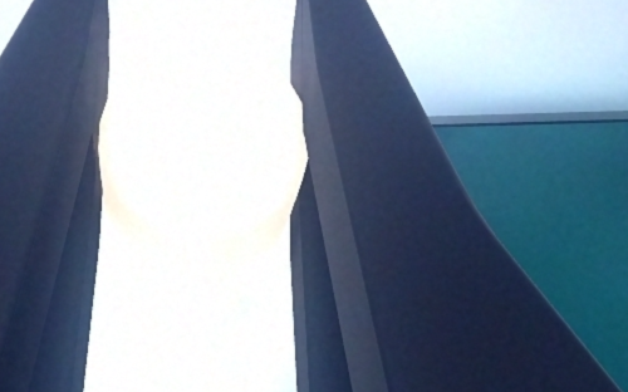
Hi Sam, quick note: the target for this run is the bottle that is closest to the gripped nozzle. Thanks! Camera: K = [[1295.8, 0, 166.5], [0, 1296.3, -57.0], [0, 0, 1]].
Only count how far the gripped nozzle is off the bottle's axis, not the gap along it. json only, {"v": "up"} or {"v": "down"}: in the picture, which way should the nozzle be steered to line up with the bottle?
{"v": "up"}
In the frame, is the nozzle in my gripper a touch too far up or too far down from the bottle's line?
down
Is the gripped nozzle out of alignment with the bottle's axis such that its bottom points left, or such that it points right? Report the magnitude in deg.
Left, 0.1 deg
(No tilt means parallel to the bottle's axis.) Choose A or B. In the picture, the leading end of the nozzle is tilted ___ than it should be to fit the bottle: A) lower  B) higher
B
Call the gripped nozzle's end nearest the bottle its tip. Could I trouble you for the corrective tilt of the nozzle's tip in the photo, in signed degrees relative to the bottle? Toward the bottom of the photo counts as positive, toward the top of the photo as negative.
+2.5°
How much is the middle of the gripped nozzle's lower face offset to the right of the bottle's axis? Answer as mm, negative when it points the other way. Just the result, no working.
0.1
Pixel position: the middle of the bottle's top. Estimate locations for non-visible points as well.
[197, 246]
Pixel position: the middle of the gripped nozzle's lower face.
[197, 187]
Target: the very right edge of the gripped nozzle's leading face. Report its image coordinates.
[293, 186]
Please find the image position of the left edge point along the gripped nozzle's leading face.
[102, 188]
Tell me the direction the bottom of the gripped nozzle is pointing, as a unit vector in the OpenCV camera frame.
[0.02, 0.40, 0.92]
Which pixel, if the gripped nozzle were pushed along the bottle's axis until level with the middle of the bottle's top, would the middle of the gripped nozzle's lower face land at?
[198, 277]
